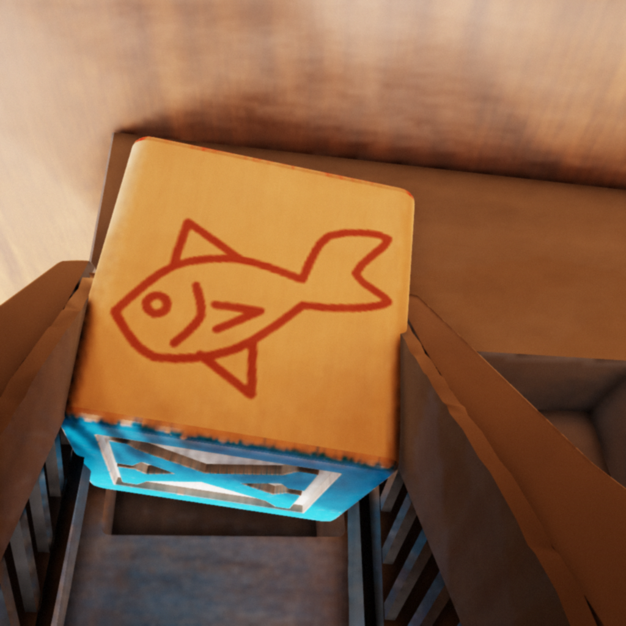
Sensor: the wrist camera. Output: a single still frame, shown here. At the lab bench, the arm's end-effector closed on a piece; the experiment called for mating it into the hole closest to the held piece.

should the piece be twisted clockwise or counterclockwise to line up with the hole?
counterclockwise
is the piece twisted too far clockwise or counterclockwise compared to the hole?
clockwise
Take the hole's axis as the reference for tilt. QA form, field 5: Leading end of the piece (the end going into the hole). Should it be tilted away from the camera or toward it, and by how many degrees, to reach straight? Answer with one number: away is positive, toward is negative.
-12°
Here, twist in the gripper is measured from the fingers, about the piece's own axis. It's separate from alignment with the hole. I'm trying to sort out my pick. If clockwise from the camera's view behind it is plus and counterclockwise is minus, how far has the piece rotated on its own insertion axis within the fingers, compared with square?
6°
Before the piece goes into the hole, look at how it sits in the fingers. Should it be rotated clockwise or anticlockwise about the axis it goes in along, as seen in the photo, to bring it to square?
It should be rotated anticlockwise.
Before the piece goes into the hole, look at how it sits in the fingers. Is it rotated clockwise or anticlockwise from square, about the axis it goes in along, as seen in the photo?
It's rotated clockwise from square.
